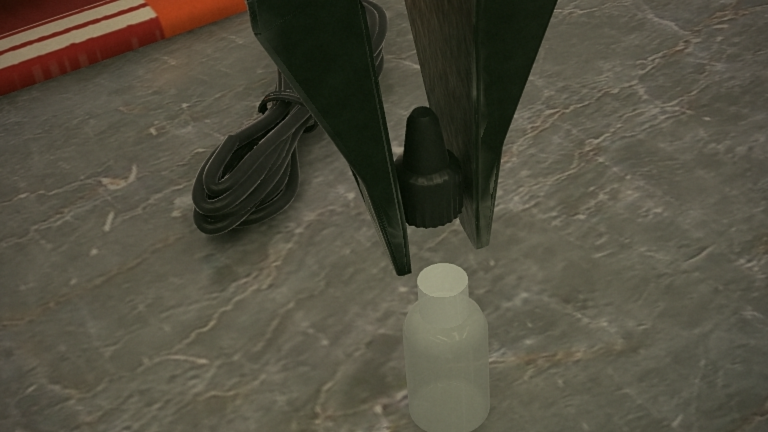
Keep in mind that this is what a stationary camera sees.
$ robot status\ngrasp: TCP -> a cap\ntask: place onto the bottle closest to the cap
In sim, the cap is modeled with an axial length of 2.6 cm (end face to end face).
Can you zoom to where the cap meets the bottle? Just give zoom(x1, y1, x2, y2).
zoom(250, 30, 590, 370)
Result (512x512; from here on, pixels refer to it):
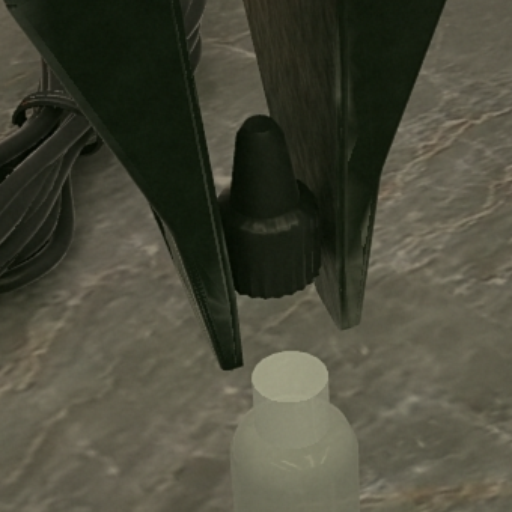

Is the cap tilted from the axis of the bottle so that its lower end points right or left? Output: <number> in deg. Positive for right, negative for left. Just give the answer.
1

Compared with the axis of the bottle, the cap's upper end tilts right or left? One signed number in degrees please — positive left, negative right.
1

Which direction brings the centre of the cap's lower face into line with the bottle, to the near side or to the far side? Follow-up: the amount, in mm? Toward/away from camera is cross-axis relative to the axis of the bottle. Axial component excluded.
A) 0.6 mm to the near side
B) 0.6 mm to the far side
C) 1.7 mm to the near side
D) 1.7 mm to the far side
B
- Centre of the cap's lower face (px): (269, 266)
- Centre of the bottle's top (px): (289, 376)
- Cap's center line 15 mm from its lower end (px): (263, 184)
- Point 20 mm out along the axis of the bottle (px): (284, 275)
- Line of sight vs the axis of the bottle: 48°
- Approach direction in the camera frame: [0.07, 0.76, 0.64]
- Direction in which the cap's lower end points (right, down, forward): [0.07, 0.77, 0.63]
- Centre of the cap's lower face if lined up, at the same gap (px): (283, 262)
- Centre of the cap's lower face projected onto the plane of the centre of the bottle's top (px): (276, 380)
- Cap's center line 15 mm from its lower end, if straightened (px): (264, 184)
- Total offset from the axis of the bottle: 2.2 mm
